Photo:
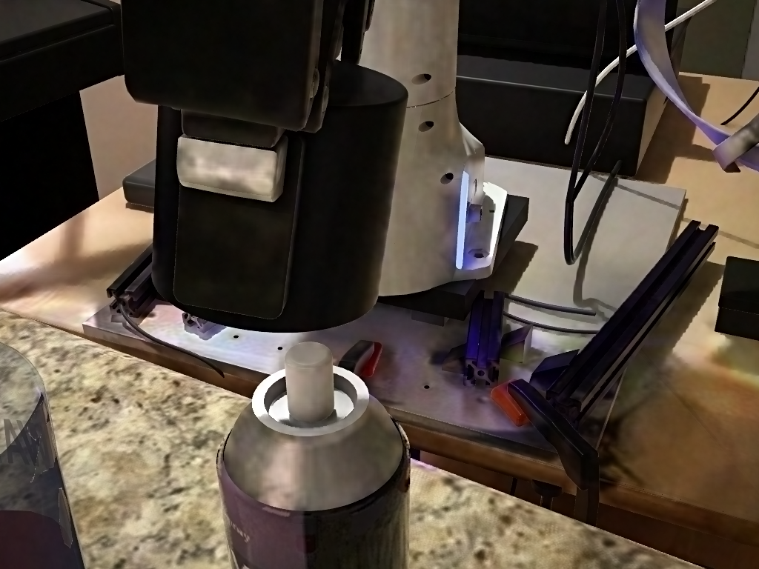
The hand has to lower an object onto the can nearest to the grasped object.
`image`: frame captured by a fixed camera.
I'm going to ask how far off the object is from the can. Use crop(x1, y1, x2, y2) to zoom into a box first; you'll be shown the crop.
crop(90, 160, 400, 470)
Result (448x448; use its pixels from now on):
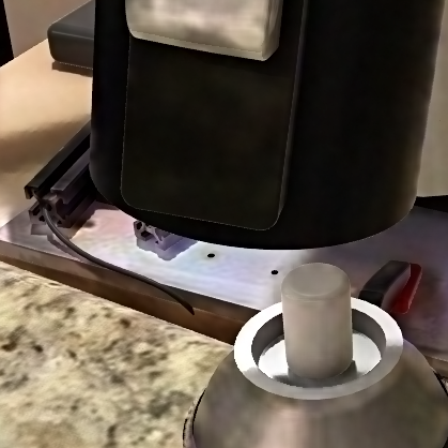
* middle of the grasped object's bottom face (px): [256, 173]
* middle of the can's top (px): [315, 279]
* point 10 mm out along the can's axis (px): [312, 230]
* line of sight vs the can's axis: 55°
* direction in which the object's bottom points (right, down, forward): [-0.14, 0.90, 0.41]
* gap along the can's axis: 24.1 mm
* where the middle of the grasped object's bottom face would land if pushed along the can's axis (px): [266, 297]
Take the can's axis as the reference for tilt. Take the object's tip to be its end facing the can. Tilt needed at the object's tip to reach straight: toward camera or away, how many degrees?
Away, 5°
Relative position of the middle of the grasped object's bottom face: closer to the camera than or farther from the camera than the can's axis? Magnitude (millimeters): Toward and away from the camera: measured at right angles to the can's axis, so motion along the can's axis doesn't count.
closer, 4.2 mm
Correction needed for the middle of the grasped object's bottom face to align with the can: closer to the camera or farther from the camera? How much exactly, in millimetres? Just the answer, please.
farther, 4.2 mm
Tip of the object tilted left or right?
Left
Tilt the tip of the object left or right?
Right
